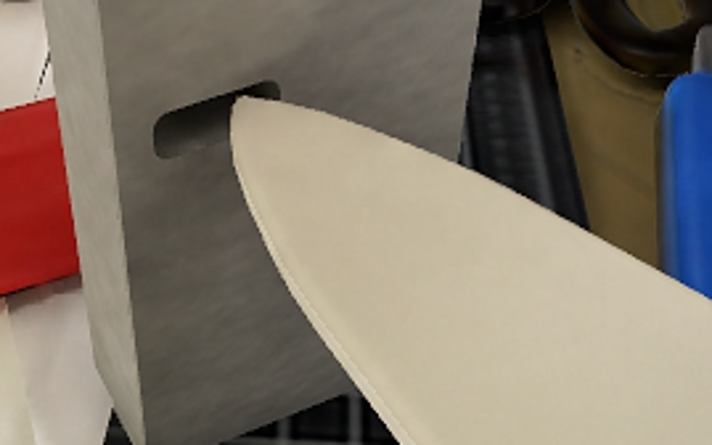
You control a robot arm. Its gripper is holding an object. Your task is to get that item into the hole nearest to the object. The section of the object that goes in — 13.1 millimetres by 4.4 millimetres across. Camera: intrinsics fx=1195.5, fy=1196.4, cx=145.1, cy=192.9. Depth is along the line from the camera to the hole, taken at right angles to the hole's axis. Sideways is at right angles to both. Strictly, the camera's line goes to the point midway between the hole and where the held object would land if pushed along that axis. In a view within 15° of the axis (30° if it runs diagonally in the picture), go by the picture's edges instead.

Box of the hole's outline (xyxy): [152, 80, 280, 159]

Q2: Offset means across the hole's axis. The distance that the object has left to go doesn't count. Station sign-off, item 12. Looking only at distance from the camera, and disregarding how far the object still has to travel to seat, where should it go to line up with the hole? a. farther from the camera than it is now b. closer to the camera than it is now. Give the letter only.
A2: a
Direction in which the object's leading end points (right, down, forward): [-0.36, -0.42, 0.84]
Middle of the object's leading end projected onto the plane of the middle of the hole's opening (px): (233, 101)
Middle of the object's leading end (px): (240, 109)
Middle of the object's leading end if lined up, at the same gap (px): (224, 128)

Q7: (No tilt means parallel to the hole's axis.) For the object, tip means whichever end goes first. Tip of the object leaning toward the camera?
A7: No

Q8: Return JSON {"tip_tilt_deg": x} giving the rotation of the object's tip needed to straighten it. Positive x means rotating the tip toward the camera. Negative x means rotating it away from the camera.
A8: {"tip_tilt_deg": 12}
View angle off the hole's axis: 45°
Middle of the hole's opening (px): (217, 120)
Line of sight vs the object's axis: 34°
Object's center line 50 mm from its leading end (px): (532, 358)

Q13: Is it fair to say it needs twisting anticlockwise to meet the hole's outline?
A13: No

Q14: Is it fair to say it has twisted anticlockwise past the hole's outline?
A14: Yes
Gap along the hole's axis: 1.6 mm
